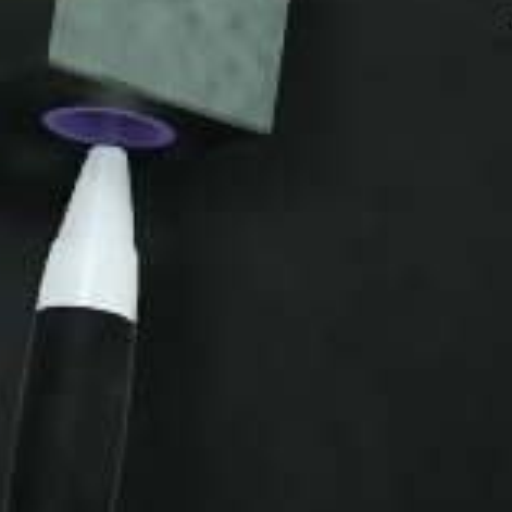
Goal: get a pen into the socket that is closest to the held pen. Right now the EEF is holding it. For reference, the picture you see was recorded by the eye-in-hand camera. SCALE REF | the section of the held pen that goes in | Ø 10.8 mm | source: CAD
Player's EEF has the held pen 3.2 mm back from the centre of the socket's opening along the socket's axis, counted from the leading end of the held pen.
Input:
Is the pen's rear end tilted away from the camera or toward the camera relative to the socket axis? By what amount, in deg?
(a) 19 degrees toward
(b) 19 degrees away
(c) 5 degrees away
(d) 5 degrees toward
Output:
d
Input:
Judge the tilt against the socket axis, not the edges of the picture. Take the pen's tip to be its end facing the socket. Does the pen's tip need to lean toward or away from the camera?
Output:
It needs to lean toward the camera.
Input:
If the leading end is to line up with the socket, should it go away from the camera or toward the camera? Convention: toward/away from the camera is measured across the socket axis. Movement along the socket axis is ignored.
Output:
Away
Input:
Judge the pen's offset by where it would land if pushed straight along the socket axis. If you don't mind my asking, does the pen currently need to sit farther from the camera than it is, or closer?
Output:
farther
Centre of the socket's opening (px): (108, 128)
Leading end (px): (108, 151)
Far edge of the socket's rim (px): (106, 142)
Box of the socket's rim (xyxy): [55, 111, 162, 144]
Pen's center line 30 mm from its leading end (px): (70, 426)
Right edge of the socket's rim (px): (162, 135)
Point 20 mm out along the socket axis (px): (82, 310)
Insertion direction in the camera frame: [0.15, -0.98, 0.10]
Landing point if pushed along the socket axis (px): (112, 122)
